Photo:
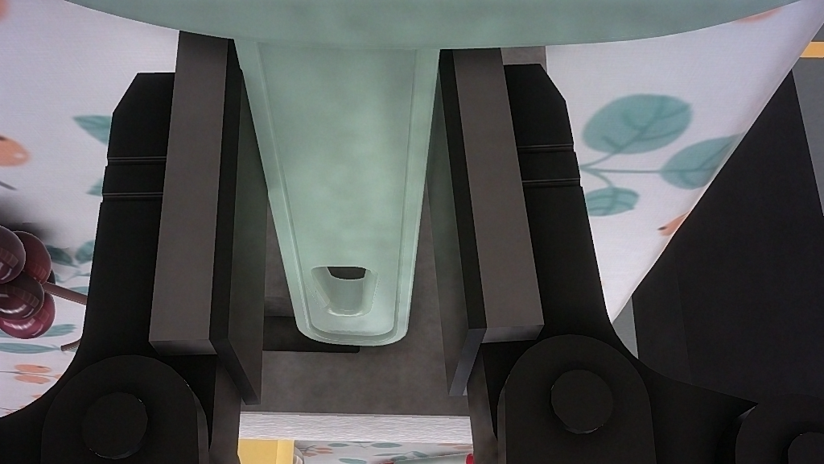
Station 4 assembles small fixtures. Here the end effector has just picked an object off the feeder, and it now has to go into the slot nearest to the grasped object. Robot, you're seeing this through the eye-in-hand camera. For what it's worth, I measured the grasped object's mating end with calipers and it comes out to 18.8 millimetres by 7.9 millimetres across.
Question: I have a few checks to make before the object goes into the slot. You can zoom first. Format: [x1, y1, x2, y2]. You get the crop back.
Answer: [210, 0, 620, 410]
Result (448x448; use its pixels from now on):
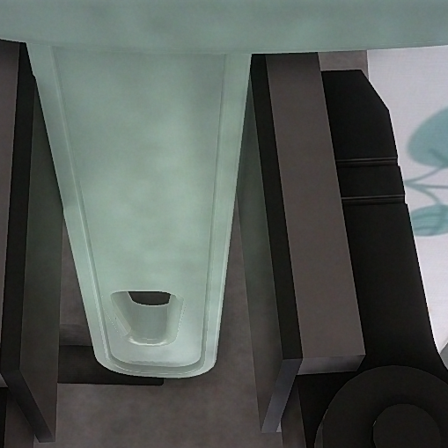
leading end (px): [157, 355]
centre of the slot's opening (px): [100, 354]
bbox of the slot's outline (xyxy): [32, 323, 165, 386]
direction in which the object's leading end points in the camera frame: [-0.07, 0.50, 0.86]
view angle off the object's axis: 24 degrees
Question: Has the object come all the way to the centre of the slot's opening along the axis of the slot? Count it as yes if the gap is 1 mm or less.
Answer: yes
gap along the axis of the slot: 0.0005 m
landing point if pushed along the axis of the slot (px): [157, 356]
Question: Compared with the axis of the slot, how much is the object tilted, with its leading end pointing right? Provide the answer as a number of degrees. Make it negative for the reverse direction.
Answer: -1
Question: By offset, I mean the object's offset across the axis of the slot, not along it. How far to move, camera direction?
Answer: 1.3 mm away from the camera.
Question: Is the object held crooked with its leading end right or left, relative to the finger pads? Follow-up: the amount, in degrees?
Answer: left, 2 degrees
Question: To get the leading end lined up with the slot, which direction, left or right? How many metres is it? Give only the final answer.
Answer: left, 0.0091 m
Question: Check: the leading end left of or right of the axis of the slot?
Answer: right
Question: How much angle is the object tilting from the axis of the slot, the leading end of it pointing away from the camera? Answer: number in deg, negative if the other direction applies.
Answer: -7
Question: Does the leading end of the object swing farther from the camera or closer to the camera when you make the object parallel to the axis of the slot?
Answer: farther
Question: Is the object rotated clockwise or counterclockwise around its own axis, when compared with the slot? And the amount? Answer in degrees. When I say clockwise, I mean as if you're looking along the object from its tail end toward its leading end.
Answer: clockwise, 1 degree
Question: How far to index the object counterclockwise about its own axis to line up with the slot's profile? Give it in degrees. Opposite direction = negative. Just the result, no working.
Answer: 1
